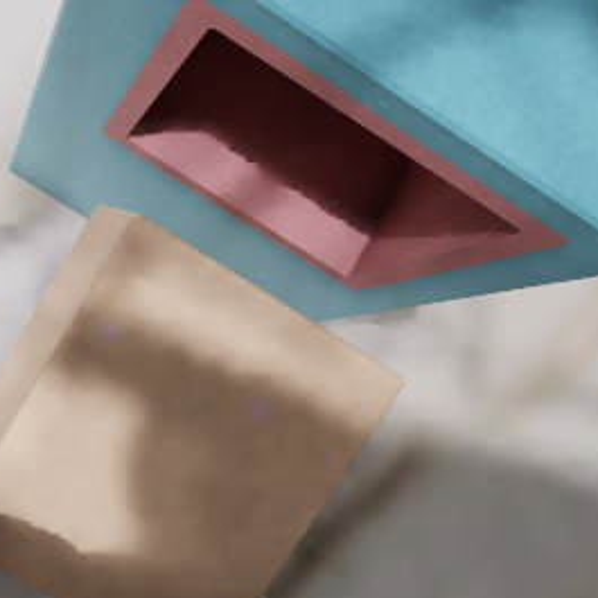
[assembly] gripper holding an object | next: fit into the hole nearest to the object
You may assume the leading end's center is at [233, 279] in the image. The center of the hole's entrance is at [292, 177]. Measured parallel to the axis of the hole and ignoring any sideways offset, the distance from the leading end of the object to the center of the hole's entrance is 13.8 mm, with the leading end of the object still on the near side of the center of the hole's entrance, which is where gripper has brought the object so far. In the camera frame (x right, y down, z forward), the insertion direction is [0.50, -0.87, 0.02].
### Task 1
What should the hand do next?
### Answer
Swing the object's tail end 2.4° right and 11.5° closer to the camera, pivoting on its leading end. Twist it 2.9° counterclockwise, as seen from its tail end. Move the object 10.5 mm closer to the camera. Then slide it straight in.

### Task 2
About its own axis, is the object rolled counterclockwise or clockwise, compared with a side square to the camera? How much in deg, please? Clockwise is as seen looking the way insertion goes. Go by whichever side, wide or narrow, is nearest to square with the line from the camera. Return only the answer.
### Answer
Clockwise, 14.3°

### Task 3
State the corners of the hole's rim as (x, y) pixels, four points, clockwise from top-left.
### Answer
[210, 25], [523, 231], [347, 277], [125, 138]

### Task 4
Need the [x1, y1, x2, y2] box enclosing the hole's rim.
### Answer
[125, 25, 523, 277]

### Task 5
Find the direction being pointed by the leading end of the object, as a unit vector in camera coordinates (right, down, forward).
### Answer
[0.51, -0.84, -0.18]

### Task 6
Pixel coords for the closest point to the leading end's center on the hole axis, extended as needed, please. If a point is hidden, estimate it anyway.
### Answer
[243, 264]

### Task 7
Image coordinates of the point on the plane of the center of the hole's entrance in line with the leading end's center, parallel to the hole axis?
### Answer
[279, 198]
